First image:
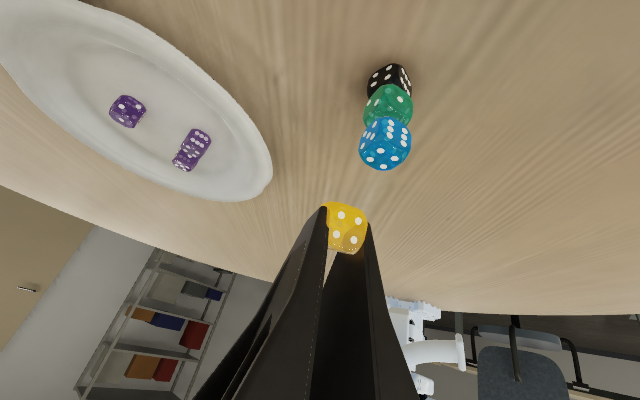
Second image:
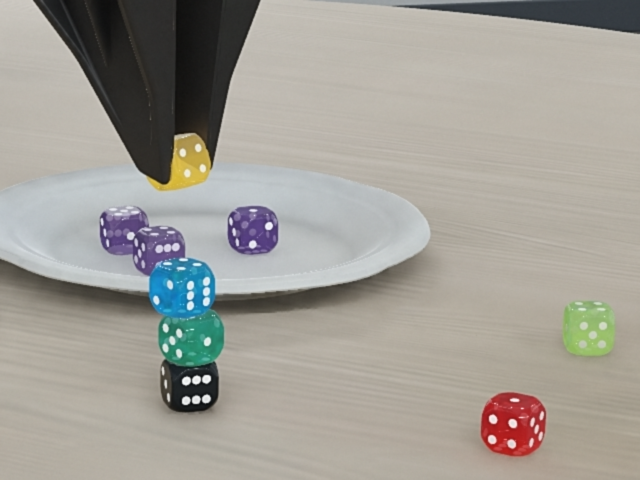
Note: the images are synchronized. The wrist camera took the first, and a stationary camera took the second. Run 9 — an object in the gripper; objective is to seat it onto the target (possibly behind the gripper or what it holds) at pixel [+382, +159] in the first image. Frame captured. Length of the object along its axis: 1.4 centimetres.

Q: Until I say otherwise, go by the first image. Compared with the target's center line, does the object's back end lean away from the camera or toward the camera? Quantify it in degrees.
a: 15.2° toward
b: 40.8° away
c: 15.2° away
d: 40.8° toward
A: c
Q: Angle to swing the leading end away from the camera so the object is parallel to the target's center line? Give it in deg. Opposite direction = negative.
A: 15.2
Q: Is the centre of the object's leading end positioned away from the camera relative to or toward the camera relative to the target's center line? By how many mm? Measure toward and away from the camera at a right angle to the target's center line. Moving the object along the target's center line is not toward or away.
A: 4.1 mm away
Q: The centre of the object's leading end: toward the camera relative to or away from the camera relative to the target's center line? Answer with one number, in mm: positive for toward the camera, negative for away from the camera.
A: -4.1
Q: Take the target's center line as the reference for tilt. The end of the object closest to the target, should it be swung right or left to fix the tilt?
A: It should be swung left.
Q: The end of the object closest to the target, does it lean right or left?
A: It leans right.
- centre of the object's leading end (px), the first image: [343, 208]
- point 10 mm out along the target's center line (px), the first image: [378, 182]
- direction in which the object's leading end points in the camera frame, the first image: [0.26, -0.94, 0.23]
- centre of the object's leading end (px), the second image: [182, 186]
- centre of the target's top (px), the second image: [182, 263]
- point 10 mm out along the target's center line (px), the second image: [182, 229]
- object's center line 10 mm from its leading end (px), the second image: [174, 151]
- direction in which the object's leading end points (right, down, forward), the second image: [0.21, 0.97, 0.14]
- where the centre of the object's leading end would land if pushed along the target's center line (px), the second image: [181, 253]
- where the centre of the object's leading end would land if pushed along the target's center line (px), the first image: [353, 162]
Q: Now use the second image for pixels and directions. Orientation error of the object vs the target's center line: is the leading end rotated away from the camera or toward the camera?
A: toward
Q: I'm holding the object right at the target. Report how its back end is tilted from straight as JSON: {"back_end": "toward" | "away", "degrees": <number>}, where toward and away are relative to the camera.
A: {"back_end": "away", "degrees": 8.4}
